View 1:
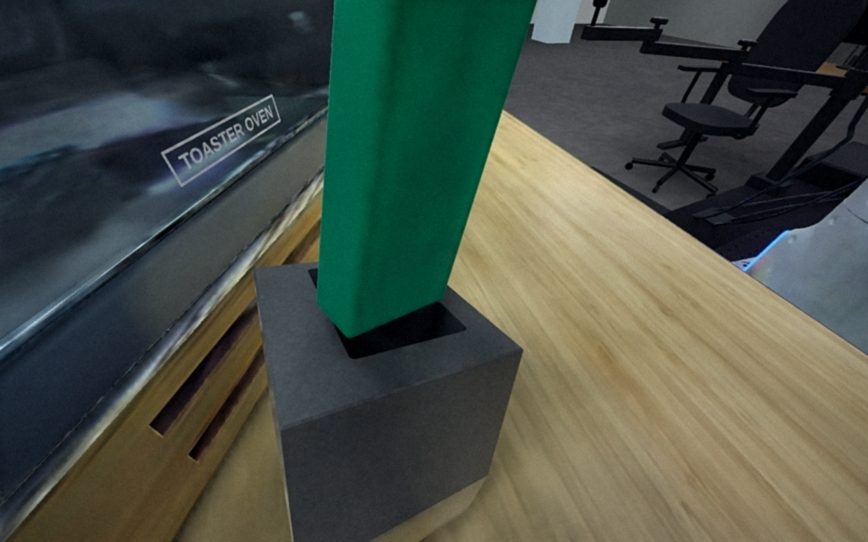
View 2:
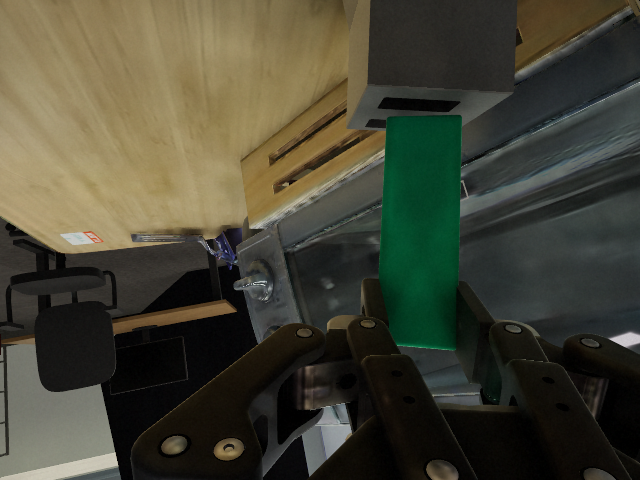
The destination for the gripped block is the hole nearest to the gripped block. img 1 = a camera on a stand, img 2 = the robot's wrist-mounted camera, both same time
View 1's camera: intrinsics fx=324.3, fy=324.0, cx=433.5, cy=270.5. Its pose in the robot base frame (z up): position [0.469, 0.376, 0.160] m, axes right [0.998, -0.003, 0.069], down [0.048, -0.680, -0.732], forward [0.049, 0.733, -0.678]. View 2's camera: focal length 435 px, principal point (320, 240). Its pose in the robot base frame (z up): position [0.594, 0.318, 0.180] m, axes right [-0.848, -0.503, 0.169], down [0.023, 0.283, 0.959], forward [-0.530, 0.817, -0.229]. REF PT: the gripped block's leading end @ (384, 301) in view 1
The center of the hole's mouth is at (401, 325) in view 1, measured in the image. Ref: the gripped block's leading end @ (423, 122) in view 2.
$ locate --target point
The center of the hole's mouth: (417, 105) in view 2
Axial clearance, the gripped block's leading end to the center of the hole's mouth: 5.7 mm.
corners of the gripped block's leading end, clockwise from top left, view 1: (313, 303), (410, 272), (444, 300), (347, 342)
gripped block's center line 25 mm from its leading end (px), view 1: (403, 207)
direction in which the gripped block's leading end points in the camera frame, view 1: [-0.23, 0.83, 0.51]
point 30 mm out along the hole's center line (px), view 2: (414, 179)
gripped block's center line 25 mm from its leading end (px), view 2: (421, 180)
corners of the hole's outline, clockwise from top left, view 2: (384, 97), (461, 101), (448, 112), (376, 108)
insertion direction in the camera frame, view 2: [0.04, -1.00, -0.01]
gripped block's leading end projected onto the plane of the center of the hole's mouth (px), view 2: (423, 108)
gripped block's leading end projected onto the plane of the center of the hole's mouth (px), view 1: (383, 321)

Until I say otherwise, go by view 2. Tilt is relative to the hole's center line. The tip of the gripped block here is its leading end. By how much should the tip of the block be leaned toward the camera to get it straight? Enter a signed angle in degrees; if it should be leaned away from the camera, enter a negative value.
10°

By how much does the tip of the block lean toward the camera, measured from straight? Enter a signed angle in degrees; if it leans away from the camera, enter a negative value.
-10°

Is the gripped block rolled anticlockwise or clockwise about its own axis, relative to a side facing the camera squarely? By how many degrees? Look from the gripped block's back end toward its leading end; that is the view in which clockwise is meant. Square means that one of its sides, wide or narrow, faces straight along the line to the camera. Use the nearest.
0°

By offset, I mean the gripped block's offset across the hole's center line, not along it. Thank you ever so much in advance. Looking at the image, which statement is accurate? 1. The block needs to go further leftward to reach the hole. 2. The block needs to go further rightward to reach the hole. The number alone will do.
1

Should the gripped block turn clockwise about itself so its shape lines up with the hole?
yes

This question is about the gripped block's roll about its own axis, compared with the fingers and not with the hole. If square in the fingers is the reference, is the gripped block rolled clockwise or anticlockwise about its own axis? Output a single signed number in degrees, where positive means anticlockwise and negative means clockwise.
+11

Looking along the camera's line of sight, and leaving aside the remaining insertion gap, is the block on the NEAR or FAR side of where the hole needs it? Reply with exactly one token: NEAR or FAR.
FAR

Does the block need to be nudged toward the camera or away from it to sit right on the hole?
Toward it

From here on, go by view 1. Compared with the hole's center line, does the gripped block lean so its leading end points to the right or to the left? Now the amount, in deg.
7° left

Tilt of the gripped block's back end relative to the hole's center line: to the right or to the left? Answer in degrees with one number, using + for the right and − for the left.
+7
